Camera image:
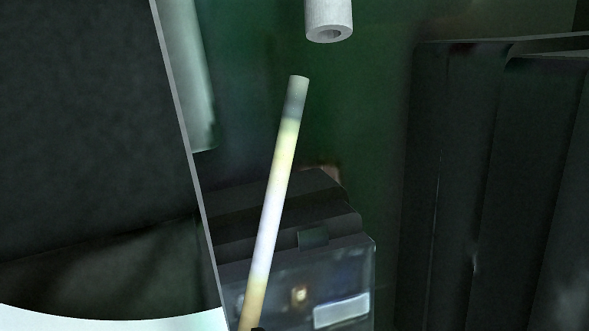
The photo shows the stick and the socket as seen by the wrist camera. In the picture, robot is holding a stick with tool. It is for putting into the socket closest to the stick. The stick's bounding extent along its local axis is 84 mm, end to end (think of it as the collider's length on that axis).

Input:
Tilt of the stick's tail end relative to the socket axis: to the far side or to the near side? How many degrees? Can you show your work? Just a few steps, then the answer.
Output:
If it were straight, the stick would be seen about 75° from end-on
It's seen about 78° from end-on
Its tail end leans 78 - 75 = 3° to the far side, so its leading end points to the near side
Answer: 3 degrees to the far side
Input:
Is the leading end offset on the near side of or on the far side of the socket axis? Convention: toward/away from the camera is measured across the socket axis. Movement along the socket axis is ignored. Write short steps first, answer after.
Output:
Leading end at (299, 77), socket at (329, 34)
Gap along the axis ≈ 8.8 mm
Pushed straight in, it lands at (297, 41)
Its miss has a component of 4.7 px to the far side
Scale that way ≈ 1.62 px/mm
Offset = 4.7 / 1.62 = 2.9 mm
Answer: far side
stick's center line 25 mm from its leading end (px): (278, 180)
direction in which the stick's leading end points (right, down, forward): [0.20, -0.98, -0.03]
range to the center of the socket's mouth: 8.8 cm
